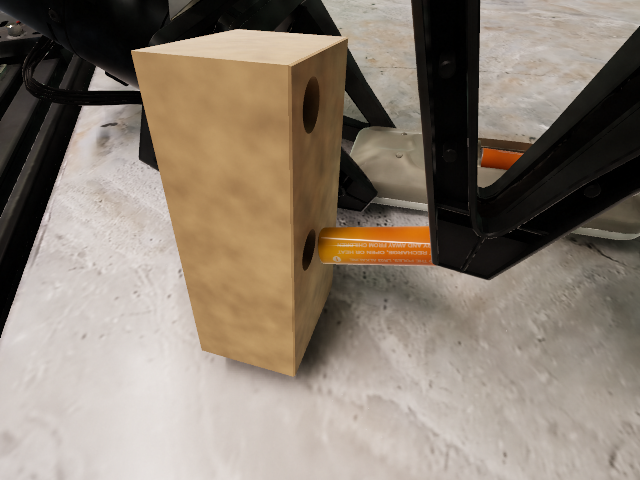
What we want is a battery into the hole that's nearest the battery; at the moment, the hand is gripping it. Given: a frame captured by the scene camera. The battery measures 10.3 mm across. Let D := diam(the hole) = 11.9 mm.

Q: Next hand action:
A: Swing the battery's tail end 10° down in the image and 8° farther from the camera, pivoting on its leading end. Shift the battery 0.002 m down in the image and 0.002 m closer to the camera. Then guide it straight in.
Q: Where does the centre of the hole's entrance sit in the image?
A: (309, 249)
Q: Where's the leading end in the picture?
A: (322, 245)
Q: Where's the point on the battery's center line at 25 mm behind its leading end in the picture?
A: (412, 246)
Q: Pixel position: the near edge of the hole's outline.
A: (303, 248)
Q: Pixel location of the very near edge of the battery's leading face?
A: (315, 244)
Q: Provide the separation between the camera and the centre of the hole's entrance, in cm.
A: 10.4 cm
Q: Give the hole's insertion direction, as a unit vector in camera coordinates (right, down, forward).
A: [-0.96, -0.19, 0.22]
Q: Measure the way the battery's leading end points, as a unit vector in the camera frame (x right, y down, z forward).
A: [-0.94, 0.00, 0.34]
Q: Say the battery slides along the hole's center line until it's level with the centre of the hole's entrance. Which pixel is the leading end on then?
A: (312, 243)
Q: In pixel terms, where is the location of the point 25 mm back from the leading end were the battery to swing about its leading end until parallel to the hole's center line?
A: (411, 263)
